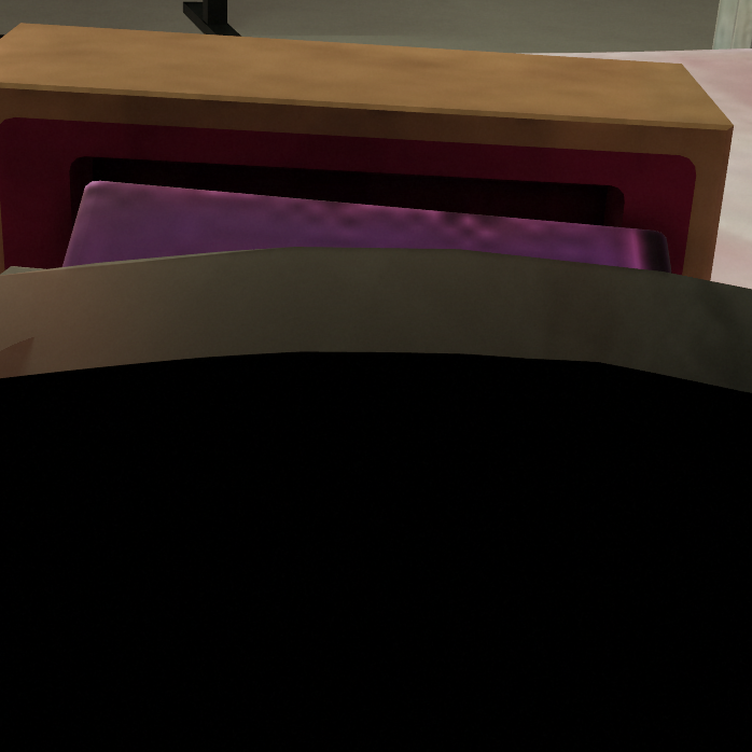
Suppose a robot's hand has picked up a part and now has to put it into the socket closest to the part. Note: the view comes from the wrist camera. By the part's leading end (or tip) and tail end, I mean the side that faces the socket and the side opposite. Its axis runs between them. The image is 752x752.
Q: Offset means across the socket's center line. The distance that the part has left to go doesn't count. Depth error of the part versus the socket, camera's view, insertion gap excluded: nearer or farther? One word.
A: nearer
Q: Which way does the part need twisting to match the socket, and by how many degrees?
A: Counterclockwise, 2°
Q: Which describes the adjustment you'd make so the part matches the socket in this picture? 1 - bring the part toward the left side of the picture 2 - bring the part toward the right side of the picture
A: 1
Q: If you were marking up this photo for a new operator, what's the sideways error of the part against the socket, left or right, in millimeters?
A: Right, 3.0 mm
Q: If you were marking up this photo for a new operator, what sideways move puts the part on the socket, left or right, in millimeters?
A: Left, 3.0 mm
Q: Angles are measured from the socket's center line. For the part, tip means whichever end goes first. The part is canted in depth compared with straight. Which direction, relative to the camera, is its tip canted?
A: Toward the camera
